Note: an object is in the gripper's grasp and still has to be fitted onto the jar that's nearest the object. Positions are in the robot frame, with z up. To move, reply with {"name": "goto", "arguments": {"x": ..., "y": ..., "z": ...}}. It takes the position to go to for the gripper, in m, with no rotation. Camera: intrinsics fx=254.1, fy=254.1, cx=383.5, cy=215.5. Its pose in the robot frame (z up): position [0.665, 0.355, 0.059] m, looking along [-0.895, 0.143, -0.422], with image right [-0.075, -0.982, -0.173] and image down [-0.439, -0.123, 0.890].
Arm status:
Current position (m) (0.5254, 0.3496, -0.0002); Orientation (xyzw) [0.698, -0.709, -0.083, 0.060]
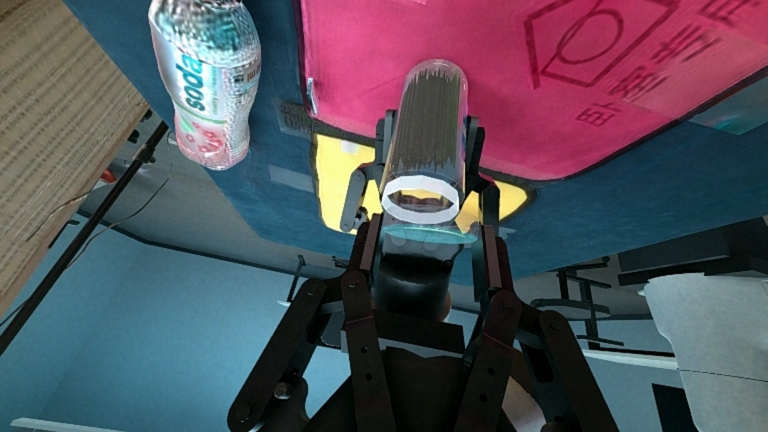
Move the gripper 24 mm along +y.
{"name": "goto", "arguments": {"x": 0.5254, "y": 0.3736, "z": -0.0002}}
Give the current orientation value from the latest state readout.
[0.698, -0.709, -0.083, 0.060]
